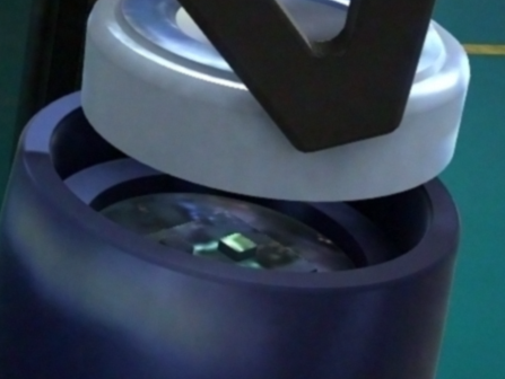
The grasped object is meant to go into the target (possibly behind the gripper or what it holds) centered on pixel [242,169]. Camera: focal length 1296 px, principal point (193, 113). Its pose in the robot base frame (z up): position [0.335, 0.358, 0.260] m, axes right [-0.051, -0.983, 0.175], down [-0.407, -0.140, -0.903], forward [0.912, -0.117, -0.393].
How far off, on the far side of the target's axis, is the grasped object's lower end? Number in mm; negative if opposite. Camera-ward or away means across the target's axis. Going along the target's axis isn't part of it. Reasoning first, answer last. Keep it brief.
Bottom at (267, 111), target at (242, 169)
Gap along the axis ≈ 9.5 mm
Pushed straight in, it lands at (256, 164)
Its miss has a component of 7.9 px farther from the camera
Scale that way ≈ 2.59 px/mm
Offset = 7.9 / 2.59 = 3.1 mm
Answer: 3.1

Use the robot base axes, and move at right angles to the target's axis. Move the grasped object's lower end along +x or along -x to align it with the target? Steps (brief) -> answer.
Move right ≈ -2.0 mm, along [-0.18, -0.98, 0.00]
Move farther from the camera ≈ -3.0 mm, along [0.98, -0.18, 0.00]
x: -2.0 × -0.18 + -3.0 × 0.98 = -2.6 mm
Answer: -x

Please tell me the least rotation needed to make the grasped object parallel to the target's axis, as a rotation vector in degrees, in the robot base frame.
[4, 0, 0]

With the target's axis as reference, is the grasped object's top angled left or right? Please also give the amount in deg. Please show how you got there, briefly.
Bottom at (267, 111)
10 mm back along its center line: (276, 54)
If it were straight, that would be at (280, 54)
The difference has a component of 4.0 px left
At about 6.36 px/mm, that's 4.0 / 6.36 = 0.6 mm
Its top leans asin(0.6 / 10) = 3° that way, so its bottom points right
Answer: left, 3 degrees

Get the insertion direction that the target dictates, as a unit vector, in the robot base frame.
[0.00, 0.00, -1.00]

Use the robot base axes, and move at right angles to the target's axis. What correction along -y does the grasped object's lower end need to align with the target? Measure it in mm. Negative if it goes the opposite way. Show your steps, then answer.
Move right ≈ -2.0 mm, along [-0.18, -0.98, 0.00]
Move farther from the camera ≈ -3.0 mm, along [0.98, -0.18, 0.00]
y: -2.0 × -0.98 + -3.0 × -0.18 = 2.5 mm
Answer: -2.5

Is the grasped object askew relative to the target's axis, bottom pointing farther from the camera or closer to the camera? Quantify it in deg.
farther, 1 degree

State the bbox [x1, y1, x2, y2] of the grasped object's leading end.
[81, 42, 454, 201]

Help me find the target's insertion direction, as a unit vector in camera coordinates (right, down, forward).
[-0.18, 0.90, 0.39]

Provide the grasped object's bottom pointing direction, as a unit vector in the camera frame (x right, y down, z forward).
[-0.11, 0.91, 0.41]

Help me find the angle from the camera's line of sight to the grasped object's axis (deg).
67 degrees

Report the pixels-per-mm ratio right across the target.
6.2
